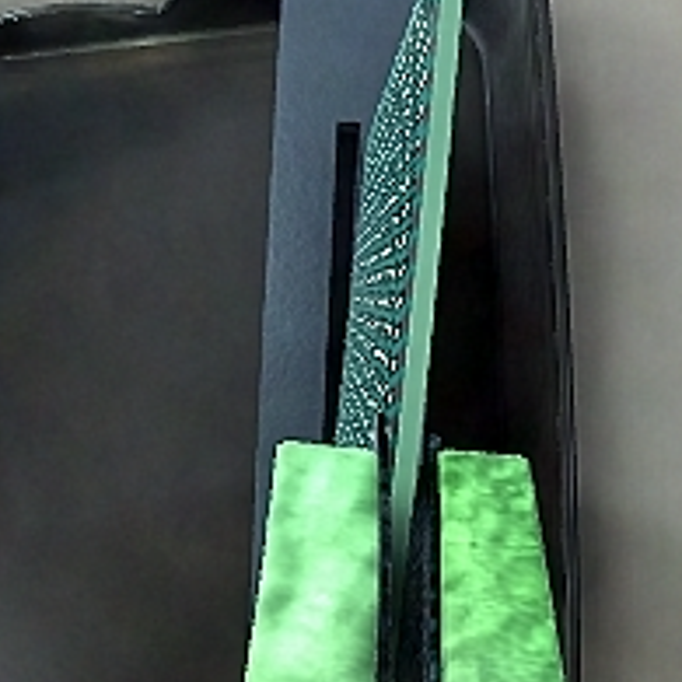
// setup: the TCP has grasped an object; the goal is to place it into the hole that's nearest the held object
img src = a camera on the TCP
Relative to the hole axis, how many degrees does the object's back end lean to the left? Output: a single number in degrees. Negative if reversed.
1
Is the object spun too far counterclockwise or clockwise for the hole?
Clockwise
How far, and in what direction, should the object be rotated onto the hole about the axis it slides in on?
3 degrees counterclockwise
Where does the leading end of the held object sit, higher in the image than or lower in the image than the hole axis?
lower
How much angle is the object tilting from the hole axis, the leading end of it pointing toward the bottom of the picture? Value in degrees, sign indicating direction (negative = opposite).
-1
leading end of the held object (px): [347, 362]
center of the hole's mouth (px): [338, 348]
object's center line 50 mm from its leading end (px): [360, 385]
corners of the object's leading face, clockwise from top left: [366, 141], [375, 142], [329, 578], [320, 577]
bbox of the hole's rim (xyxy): [316, 120, 361, 573]
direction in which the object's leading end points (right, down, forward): [-0.04, 0.19, 0.98]
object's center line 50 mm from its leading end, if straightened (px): [366, 380]
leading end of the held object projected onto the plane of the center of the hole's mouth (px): [347, 362]
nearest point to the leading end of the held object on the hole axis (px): [339, 349]
